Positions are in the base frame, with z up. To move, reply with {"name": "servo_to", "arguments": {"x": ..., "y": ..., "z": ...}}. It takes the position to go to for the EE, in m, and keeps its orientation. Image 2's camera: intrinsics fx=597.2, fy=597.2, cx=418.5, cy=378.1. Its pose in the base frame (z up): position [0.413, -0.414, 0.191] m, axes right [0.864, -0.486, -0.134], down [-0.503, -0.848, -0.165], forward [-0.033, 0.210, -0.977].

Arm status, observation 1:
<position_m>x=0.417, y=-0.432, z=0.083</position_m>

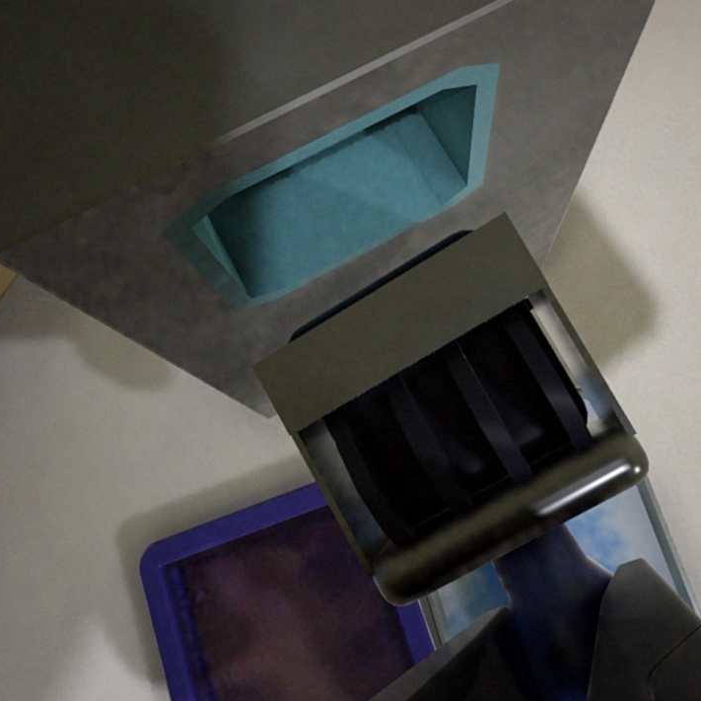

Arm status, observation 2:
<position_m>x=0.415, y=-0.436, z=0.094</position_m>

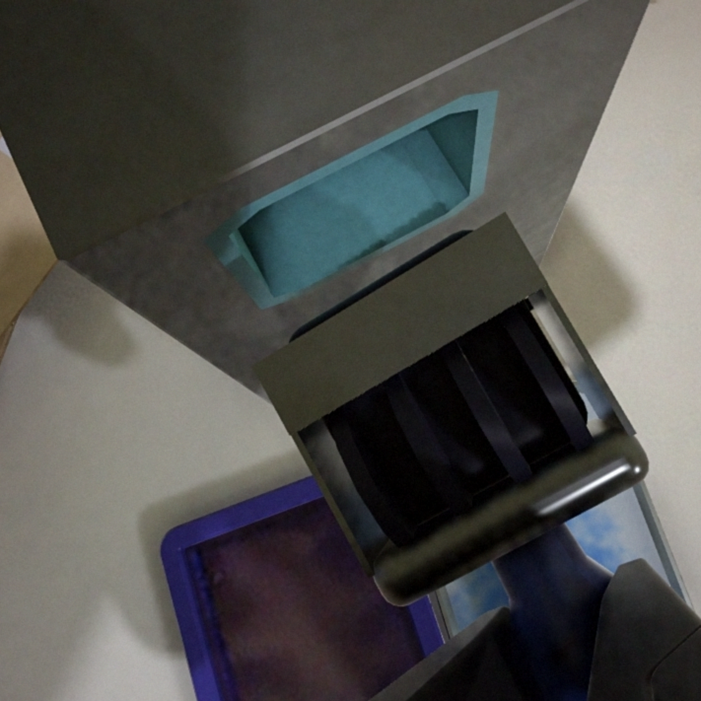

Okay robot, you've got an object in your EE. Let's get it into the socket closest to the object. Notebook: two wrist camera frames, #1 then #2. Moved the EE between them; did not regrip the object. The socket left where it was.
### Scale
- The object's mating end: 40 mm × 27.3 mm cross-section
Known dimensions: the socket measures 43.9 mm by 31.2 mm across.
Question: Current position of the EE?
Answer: x=0.415, y=-0.436, z=0.094
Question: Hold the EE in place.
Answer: {"name": "servo_to", "arguments": {"x": 0.415, "y": -0.436, "z": 0.094}}
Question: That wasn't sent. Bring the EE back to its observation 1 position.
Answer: {"name": "servo_to", "arguments": {"x": 0.417, "y": -0.432, "z": 0.083}}
